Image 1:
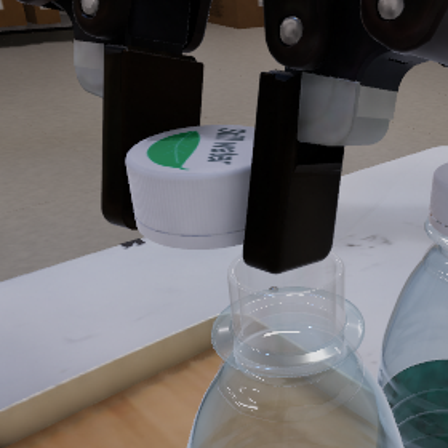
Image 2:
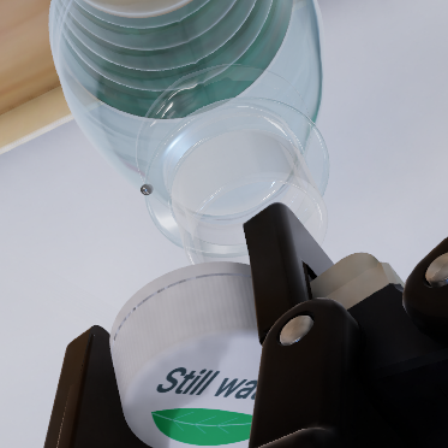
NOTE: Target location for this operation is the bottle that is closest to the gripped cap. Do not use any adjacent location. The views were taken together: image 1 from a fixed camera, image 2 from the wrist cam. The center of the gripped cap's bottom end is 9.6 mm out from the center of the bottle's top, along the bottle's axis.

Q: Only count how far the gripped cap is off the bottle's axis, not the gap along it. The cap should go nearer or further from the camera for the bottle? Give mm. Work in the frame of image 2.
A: Nearer, 8.7 mm.

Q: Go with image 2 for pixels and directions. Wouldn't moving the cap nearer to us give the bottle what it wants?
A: Yes

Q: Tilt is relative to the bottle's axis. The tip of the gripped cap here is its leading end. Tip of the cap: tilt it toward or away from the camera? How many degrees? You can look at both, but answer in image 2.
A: Away, 3°

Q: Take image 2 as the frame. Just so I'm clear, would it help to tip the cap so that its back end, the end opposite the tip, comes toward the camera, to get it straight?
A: Yes
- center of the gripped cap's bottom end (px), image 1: [217, 214]
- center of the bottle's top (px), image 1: [286, 266]
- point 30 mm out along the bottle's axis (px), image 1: [280, 132]
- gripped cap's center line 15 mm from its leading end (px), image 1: [207, 148]
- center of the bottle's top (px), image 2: [257, 236]
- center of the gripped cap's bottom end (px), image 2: [204, 331]
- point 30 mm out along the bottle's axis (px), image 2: [303, 362]
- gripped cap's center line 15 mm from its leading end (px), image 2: [222, 399]
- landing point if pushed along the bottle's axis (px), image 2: [195, 294]
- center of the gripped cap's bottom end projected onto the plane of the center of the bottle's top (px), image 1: [221, 254]
